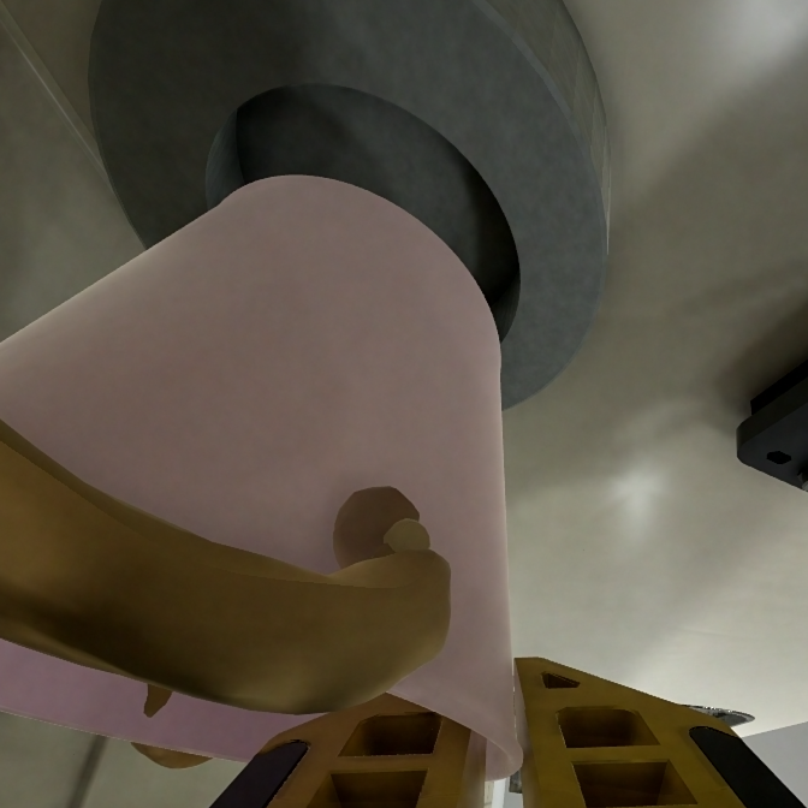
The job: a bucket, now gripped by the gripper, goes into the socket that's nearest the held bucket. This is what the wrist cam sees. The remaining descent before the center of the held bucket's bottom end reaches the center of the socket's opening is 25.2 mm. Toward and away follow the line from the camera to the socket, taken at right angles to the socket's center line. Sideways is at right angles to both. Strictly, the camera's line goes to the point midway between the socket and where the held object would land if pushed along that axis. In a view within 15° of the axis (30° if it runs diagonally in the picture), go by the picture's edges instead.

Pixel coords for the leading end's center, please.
(357, 343)
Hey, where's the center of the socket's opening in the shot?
(372, 272)
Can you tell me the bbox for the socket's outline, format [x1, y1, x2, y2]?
[205, 83, 520, 381]
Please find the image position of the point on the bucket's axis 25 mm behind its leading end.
(326, 417)
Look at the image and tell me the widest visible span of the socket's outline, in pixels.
354
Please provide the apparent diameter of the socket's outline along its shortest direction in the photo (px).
250
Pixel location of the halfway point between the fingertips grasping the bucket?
(500, 681)
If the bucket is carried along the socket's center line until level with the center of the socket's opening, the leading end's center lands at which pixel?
(378, 269)
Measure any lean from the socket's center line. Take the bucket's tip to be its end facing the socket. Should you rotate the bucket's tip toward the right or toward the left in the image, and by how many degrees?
Toward the left, 4°
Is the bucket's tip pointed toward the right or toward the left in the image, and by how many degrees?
Toward the right, 4°
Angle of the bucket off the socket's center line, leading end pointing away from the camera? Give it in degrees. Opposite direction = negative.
6
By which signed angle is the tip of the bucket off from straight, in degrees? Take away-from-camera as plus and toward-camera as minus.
+6°
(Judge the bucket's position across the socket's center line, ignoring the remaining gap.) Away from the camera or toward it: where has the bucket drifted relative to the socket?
Toward it
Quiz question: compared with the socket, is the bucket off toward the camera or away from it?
Toward it
